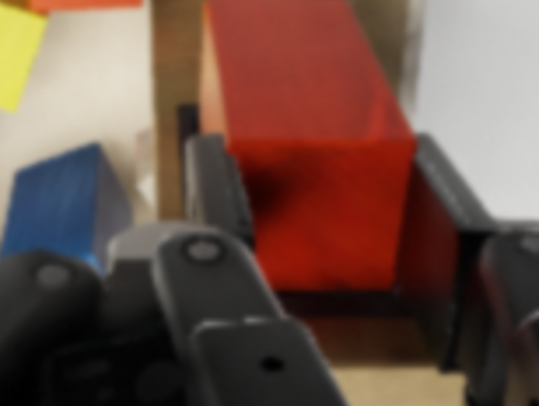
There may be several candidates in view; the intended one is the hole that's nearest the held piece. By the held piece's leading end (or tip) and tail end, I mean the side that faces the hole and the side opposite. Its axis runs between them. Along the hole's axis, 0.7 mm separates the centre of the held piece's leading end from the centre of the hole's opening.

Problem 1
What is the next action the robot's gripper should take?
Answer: Shift the held piece 1.8 mm away from the viewer. Then push it straight in.
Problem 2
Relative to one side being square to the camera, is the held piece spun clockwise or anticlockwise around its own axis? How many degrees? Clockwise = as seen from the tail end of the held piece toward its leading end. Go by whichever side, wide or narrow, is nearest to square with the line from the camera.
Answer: anticlockwise, 10 degrees
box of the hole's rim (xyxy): [189, 113, 400, 298]
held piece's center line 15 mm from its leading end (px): [291, 126]
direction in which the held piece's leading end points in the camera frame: [0.00, 0.88, 0.48]
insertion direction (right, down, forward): [0.02, 0.87, 0.49]
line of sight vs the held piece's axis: 57 degrees
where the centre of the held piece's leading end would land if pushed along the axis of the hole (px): [284, 199]
